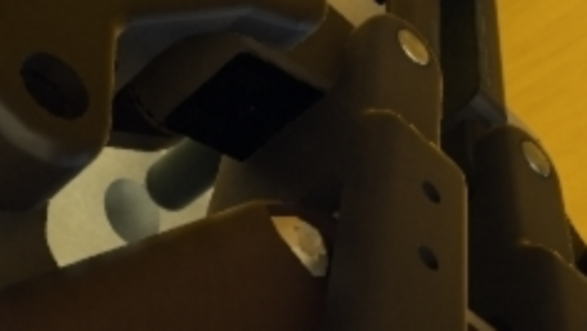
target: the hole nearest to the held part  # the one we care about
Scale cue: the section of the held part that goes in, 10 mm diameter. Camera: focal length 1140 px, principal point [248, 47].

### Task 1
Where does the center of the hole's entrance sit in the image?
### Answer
[132, 211]
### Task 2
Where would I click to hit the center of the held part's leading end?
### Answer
[160, 192]
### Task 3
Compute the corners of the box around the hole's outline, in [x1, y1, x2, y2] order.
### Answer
[104, 178, 160, 246]
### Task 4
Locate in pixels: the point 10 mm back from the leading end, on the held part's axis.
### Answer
[195, 165]
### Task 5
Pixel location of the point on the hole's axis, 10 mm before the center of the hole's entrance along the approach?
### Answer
[168, 191]
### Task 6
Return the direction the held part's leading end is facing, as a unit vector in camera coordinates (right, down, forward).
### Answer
[-0.65, 0.55, 0.51]
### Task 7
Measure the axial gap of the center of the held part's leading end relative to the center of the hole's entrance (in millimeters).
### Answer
5.5
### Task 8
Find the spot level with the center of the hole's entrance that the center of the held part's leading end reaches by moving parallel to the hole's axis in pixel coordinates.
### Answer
[140, 203]
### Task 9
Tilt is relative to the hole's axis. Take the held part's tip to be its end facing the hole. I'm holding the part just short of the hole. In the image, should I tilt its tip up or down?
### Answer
Up
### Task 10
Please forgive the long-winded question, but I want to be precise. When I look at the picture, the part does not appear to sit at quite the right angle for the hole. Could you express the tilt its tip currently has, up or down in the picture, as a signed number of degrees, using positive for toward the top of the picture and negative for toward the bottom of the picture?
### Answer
-7.1°
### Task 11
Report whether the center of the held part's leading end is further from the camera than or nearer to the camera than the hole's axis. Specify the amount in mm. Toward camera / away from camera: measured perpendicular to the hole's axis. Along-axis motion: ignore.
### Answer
2.9 mm further
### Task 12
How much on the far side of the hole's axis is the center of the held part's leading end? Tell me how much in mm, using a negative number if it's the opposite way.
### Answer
2.9
